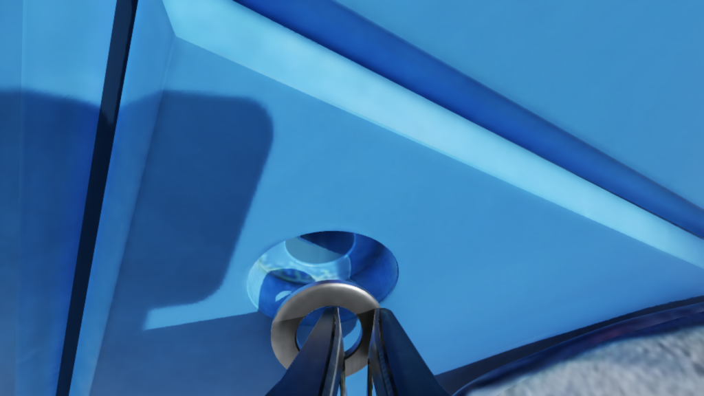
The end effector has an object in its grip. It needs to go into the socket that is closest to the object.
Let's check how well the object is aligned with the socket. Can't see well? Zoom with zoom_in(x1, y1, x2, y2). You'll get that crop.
zoom_in(180, 116, 460, 396)
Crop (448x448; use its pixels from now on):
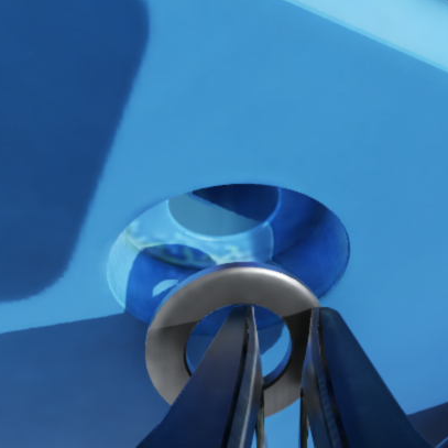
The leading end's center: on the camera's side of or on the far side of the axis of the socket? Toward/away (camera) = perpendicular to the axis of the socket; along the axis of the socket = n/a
Far side
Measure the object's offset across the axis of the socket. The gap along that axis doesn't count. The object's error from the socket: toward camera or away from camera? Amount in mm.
Away from camera, 8.6 mm.
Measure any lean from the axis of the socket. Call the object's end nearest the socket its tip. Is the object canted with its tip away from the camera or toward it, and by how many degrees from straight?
Tip away from the camera, 23°
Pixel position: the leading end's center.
[238, 340]
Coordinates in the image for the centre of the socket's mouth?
[232, 269]
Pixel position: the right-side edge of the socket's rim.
[350, 253]
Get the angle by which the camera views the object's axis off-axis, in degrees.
37
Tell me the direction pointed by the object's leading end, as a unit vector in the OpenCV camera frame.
[-0.15, -0.29, 0.95]
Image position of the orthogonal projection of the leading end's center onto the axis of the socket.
[237, 311]
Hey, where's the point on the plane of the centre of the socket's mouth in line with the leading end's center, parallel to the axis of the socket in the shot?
[233, 299]
